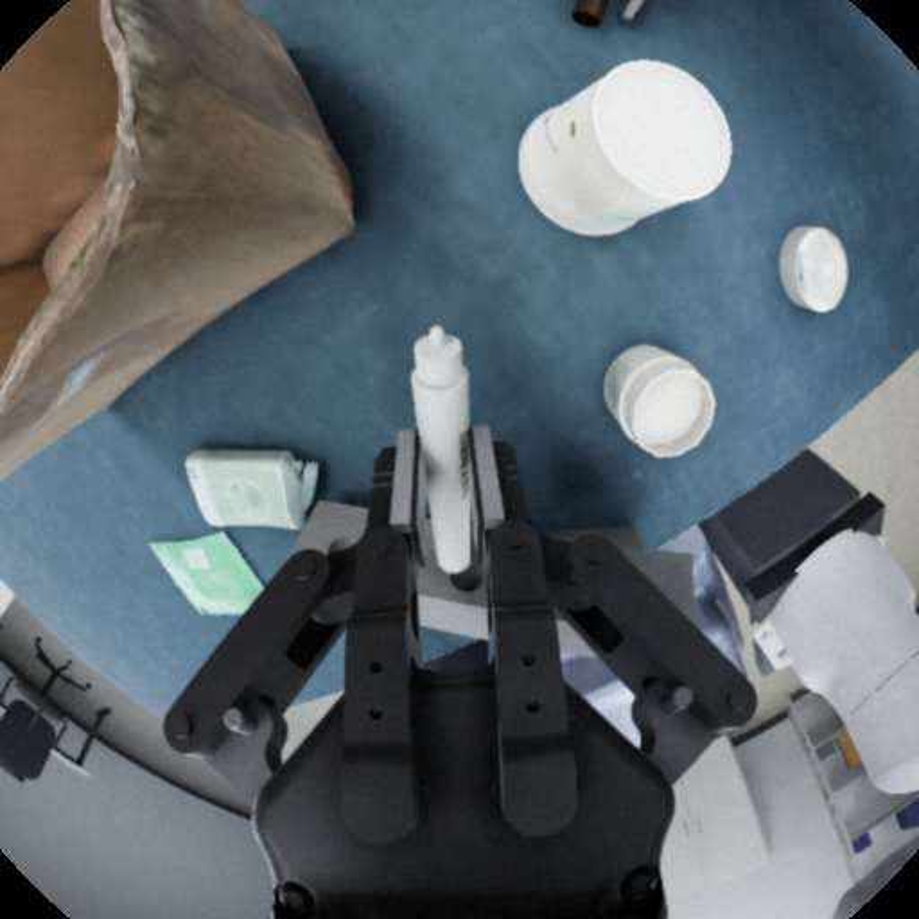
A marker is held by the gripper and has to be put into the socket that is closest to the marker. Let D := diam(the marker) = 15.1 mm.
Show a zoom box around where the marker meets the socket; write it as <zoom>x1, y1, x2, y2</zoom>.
<zoom>360, 420, 540, 600</zoom>
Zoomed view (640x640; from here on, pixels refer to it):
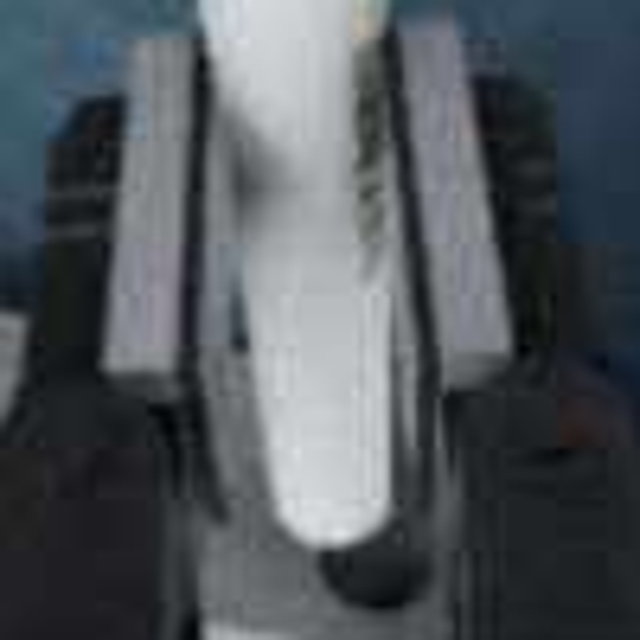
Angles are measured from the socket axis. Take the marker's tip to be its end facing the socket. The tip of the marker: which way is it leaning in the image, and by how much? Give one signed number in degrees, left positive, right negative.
5.4°
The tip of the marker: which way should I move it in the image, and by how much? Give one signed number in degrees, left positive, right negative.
-5.4°
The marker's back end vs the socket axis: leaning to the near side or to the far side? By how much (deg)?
Near side, 4.5°
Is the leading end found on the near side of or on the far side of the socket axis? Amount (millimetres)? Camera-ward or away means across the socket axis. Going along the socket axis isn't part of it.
Far side, 5.3 mm
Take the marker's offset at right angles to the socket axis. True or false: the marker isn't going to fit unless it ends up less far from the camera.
True
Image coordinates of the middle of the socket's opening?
(380, 555)
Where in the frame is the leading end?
(332, 495)
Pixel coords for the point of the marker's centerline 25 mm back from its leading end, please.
(324, 398)
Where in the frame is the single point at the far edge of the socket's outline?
(365, 503)
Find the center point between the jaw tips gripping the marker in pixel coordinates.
(303, 154)
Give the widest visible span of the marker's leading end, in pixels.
117 px
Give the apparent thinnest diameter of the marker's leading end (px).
103 px
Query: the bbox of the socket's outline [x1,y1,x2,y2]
[318, 501, 443, 612]
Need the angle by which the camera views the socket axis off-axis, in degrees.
28.1°
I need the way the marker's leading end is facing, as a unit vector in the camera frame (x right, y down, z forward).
[0.03, 0.65, 0.76]
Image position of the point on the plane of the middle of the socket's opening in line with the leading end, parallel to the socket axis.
(342, 530)
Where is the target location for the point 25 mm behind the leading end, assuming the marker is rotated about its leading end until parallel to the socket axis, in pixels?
(300, 389)
